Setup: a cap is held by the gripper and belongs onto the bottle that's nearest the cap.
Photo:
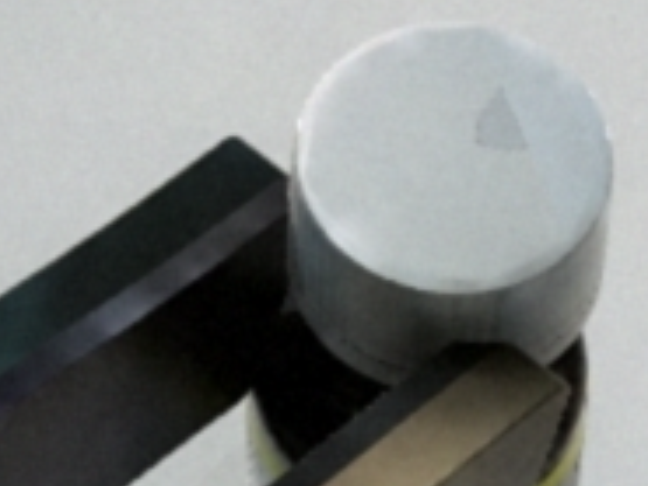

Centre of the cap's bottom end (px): (444, 256)
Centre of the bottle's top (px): (423, 297)
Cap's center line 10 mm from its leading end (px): (451, 182)
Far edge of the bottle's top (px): (429, 193)
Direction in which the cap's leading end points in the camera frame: [-0.07, 0.44, 0.89]
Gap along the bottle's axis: 2.8 mm
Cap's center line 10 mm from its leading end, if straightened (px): (449, 181)
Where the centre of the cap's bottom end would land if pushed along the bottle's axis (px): (443, 276)
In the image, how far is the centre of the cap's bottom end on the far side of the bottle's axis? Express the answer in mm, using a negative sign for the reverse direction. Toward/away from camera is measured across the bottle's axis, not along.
+1.7
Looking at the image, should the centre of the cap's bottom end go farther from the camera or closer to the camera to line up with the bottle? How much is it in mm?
Closer, 1.7 mm
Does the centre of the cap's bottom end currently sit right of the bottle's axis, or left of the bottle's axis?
Right
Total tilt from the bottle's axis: 0.9°
